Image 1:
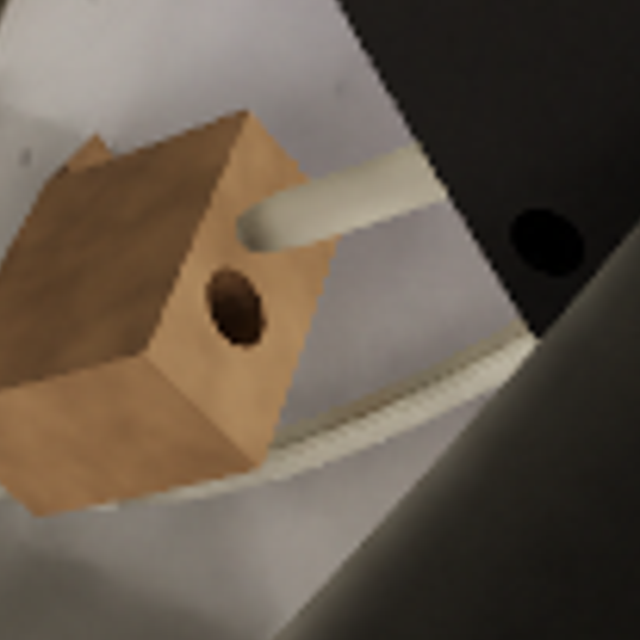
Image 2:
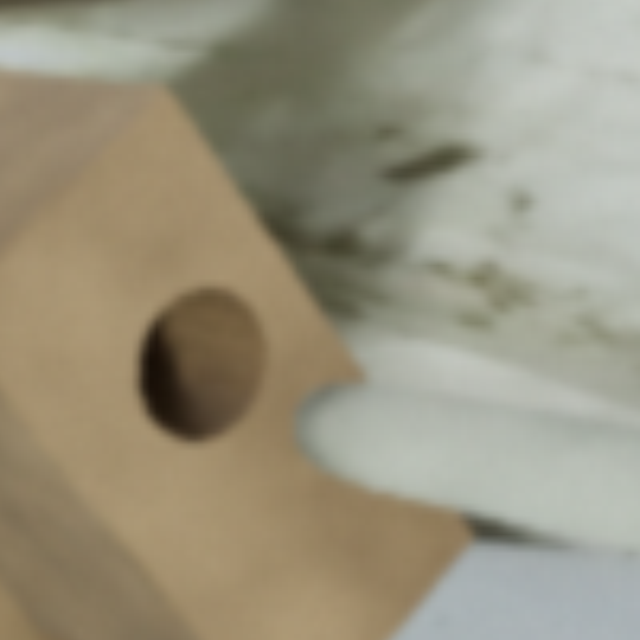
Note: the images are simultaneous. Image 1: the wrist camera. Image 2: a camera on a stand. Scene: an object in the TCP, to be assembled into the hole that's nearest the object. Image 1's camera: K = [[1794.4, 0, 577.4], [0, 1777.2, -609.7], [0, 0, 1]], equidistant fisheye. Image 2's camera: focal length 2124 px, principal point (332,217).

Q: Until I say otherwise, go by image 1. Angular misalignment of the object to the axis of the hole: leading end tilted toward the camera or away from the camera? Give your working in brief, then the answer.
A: If it were straight, the object would be seen about 54° from end-on
It's seen about 51° from end-on
Its back end leans 54 - 51 = 3° toward the camera, so its leading end points away from the camera
Answer: Away

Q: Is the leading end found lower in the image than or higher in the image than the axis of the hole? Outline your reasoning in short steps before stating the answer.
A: Leading end at (243,234), hole at (236,307)
Gap along the axis ≈ 0.9 mm
Pushed straight in, it lands at (237,236)
Its miss has a component of 67.2 px up in the image
Scale that way ≈ 8.11 px/mm
Offset = 67.2 / 8.11 = 8.3 mm
Answer: Higher

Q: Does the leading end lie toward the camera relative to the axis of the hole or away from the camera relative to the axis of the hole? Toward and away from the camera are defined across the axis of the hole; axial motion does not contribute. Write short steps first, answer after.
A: Image 1: leading end at (243,234), hole at (236,307)
Image 2: leading end at (313,422), hole at (203,364)
Let g be the gap along the axis, d the offset away from image 1's camera, and s the offset downward in image 1
s ≈ -8.3 mm
In image 1 it looks 3.9 mm out along the axis: 0.8 g + 0.6 d + 0.01 s = 3.9
In image 2 it looks 1.8 mm across the axis (down is positive): 0.92 d + 0.38 s = 1.8
Solving: g = 0.9 mm, d = 5.4 mm
Answer: Away
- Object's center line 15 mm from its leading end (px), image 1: (336,203)
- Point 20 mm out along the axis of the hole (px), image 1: (370,265)
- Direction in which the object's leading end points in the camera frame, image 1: [-0.82, 0.49, 0.31]
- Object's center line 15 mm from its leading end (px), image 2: (452,450)
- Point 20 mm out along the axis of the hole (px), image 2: (391,416)
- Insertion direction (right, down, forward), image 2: [-0.61, -0.10, 0.79]
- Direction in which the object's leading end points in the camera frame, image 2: [-0.60, -0.04, 0.80]
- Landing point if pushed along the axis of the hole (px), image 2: (305,419)
